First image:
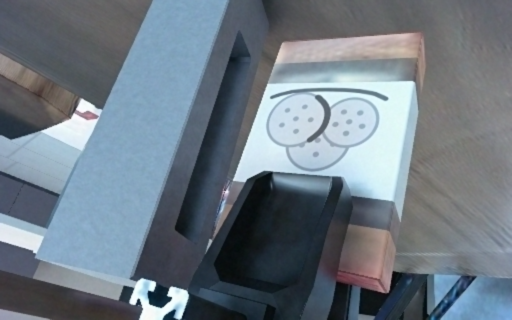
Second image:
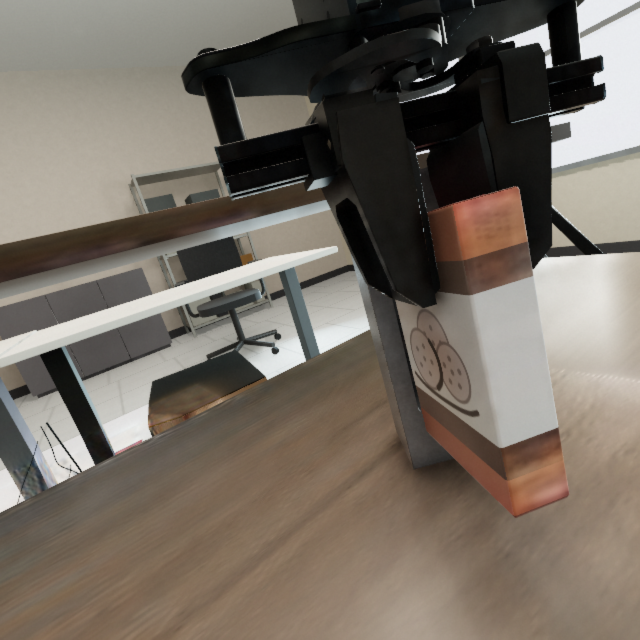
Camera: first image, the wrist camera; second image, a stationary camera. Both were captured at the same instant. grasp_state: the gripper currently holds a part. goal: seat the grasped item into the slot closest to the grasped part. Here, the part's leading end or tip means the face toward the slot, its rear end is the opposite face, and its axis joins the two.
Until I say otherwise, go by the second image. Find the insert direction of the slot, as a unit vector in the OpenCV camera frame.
[-0.04, -0.25, 0.97]

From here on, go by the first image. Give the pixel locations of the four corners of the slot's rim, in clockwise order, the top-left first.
(239, 27), (251, 58), (197, 245), (173, 229)

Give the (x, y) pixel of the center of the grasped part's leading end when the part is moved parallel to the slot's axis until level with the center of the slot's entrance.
(220, 138)

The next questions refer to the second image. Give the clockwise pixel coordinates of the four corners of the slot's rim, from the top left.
(376, 230), (421, 217), (458, 402), (419, 413)

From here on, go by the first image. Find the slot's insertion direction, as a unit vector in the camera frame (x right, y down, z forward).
[-0.94, -0.08, 0.34]

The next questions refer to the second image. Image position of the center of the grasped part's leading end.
(424, 330)

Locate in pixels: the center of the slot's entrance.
(420, 322)

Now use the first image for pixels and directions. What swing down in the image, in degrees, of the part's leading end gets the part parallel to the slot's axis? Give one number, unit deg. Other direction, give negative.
-0.4

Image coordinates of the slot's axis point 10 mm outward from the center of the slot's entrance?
(246, 131)

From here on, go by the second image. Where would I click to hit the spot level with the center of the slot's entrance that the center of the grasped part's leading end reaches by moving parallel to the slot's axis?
(412, 320)

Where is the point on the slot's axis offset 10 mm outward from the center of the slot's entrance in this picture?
(428, 329)

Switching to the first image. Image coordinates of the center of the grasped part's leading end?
(259, 141)

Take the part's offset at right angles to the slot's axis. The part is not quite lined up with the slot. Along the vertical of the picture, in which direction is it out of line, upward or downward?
Downward

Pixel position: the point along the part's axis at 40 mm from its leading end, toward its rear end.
(383, 149)

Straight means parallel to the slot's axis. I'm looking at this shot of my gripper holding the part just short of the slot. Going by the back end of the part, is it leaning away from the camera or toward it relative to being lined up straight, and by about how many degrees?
Toward the camera, 9.4°

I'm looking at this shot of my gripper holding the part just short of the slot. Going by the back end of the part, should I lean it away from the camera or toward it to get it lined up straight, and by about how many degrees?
Away from the camera, 9.4°

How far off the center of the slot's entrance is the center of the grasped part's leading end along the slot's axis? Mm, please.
14.4 mm

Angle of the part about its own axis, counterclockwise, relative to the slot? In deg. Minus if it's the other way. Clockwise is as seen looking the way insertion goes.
-0.8

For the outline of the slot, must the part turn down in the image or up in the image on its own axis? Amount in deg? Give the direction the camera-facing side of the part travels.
down, 0.8 degrees

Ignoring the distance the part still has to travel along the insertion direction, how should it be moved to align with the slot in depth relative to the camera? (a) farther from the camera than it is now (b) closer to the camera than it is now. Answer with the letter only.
b

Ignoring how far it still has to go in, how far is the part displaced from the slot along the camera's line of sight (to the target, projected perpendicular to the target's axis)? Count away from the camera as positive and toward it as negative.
+1.6 mm

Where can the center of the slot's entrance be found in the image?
(219, 129)

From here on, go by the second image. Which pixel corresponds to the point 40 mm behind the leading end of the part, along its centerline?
(498, 358)

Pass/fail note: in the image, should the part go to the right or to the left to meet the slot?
To the right

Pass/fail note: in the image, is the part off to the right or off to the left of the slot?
Off to the left
